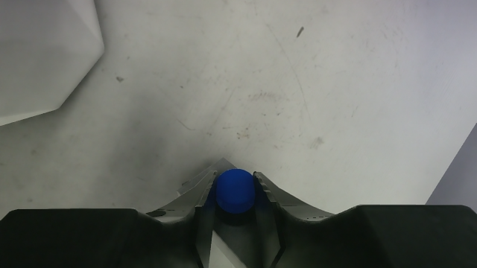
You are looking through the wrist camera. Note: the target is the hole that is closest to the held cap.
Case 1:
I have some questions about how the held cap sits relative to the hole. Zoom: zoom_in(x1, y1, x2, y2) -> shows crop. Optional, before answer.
zoom_in(180, 150, 280, 250)
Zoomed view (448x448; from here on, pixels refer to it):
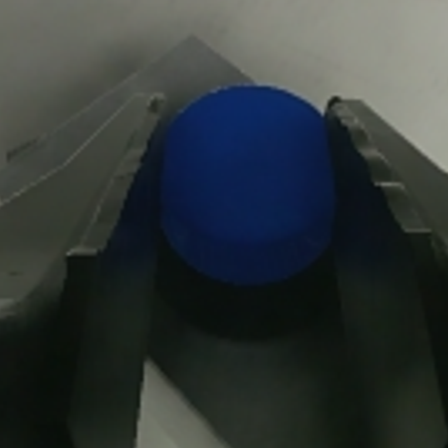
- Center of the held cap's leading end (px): x=249, y=197
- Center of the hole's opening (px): x=249, y=239
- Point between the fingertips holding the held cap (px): x=249, y=85
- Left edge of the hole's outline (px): x=147, y=236
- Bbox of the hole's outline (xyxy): [147, 153, 351, 342]
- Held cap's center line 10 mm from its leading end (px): x=250, y=163
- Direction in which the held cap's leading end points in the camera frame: [-0.02, 0.75, 0.66]
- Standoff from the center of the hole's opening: 1.5 mm
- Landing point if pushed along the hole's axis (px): x=249, y=202
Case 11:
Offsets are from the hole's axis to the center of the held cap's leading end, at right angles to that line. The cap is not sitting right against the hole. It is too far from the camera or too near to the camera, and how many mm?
Too far from the camera, by 6.8 mm.
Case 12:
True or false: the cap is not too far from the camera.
False
